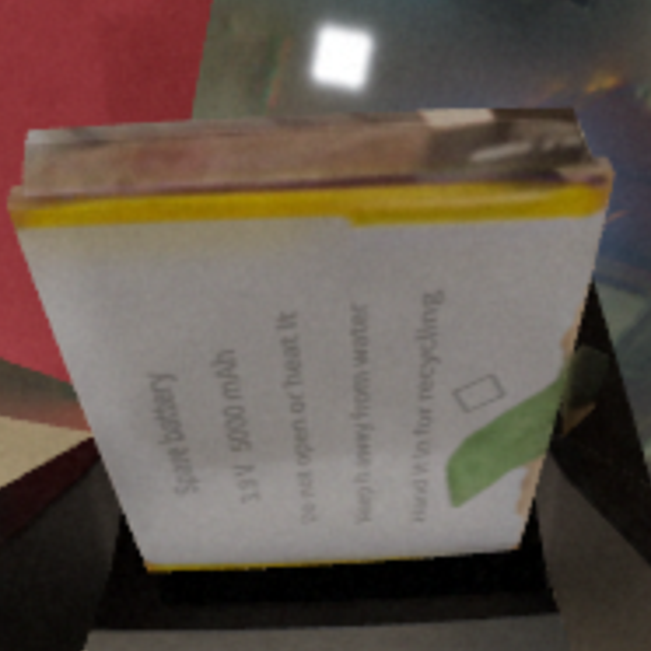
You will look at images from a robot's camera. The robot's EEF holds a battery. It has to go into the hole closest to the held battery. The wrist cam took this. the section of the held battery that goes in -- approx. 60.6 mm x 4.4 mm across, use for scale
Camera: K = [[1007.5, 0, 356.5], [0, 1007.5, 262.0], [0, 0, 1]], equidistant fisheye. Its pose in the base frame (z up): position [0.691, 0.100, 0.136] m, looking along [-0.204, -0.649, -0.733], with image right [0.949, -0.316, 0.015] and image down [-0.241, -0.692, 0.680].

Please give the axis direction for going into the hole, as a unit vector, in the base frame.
[-0.31, -0.95, 0.00]
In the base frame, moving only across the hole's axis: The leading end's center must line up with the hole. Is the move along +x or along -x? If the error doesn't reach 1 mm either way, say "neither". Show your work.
Move right ≈ 4.3 mm, along [0.95, -0.31, -0.01]
Move to the far side ≈ -3.1 mm, along [-0.01, 0.00, -1.00]
x: 4.3 × 0.95 + -3.1 × -0.01 = 4.1 mm
Final answer: +x
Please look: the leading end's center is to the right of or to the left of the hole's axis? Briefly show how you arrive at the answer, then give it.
Leading end at [332, 555], hole at [359, 576]
Gap along the axis ≈ 1.7 mm
Pushed straight in, it lands at [332, 560]
Its miss has a component of 26.8 px left
Scale that way ≈ 6.17 px/mm
Offset = 26.8 / 6.17 = 4.3 mm
Final answer: left
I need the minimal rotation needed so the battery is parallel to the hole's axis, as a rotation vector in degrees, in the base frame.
[-4, 1, 0]
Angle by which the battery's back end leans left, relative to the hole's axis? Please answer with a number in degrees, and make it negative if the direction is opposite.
0
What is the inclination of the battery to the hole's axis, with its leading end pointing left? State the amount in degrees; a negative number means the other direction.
0
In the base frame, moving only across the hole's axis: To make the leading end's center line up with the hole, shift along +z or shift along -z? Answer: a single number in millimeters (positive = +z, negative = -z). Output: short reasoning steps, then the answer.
Move right ≈ 4.3 mm, along [0.95, -0.31, -0.01]
Move to the far side ≈ -3.1 mm, along [-0.01, 0.00, -1.00]
z: 4.3 × -0.01 + -3.1 × -1.0 = 3.1 mm
Final answer: 3.1
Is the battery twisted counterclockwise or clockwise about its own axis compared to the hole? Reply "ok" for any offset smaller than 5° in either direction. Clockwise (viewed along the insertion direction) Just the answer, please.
ok
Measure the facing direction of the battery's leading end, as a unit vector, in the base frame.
[-0.30, -0.95, -0.08]
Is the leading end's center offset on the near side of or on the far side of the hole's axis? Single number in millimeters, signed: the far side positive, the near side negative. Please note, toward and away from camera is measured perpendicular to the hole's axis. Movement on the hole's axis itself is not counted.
3.1
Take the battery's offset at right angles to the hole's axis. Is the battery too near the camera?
No
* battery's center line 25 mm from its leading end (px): [327, 478]
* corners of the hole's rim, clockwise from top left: [161, 558], [553, 541], [561, 587], [158, 604]
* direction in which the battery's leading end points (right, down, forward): [0.01, 0.68, 0.74]
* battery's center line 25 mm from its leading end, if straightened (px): [328, 466]
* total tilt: 5°
